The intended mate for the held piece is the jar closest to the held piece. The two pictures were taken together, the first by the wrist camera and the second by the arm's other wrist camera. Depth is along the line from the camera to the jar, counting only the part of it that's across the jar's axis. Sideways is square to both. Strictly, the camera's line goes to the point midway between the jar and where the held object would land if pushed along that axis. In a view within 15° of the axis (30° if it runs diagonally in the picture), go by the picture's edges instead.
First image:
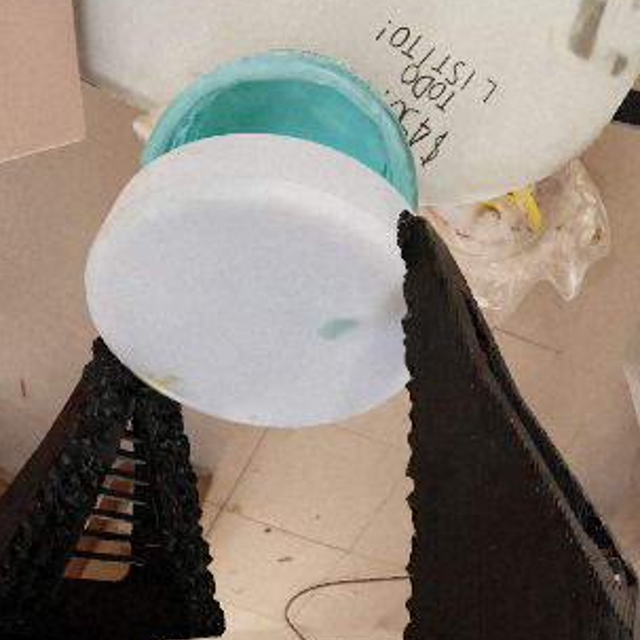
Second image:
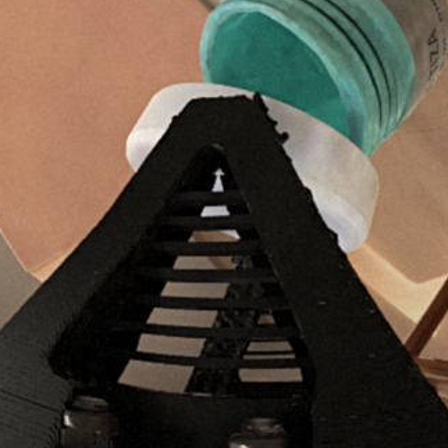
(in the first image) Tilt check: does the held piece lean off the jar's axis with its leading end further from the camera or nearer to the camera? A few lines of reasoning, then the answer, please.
Leading end at [265, 275]
10 mm back along its center line: [257, 310]
If it were straight, that would be at [260, 292]
The difference has a component of 19.4 px further from the camera
At about 4.72 px/mm, that's 19.4 / 4.72 = 4.1 mm
Its back end leans asin(4.1 / 10) = 24° that way, so its leading end points nearer to the camera
So: nearer
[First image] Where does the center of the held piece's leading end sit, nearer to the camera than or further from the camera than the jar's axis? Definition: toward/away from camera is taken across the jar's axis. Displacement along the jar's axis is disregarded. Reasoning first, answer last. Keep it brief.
The first image: leading end at [265, 275], jar at [275, 203]
The second image: leading end at [258, 160], jar at [269, 101]
Let g be the gap along the axis, d the offset away from the first image's camera, and s the offset to the right in the first image
s ≈ 2.7 mm
In the first image it looks 14.8 mm out along the axis: 0.23 g + 0.97 d - 0.04 s = 14.8
In the second image it looks 12.9 mm out along the axis: 0.83 g + 0.07 d - 0.56 s = 12.9
Solving: g = 16.4 mm, d = 11.5 mm
So: further
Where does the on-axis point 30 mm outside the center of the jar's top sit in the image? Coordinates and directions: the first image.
[262, 239]
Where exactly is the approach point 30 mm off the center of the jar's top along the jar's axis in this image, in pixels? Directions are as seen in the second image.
[197, 155]
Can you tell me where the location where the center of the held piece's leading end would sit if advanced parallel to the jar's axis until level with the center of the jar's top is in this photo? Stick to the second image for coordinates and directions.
[294, 129]
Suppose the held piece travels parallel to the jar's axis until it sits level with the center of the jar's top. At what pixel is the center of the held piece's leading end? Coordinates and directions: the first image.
[272, 252]
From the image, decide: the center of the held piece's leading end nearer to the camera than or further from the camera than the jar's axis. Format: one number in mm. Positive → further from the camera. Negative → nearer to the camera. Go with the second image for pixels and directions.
-0.6
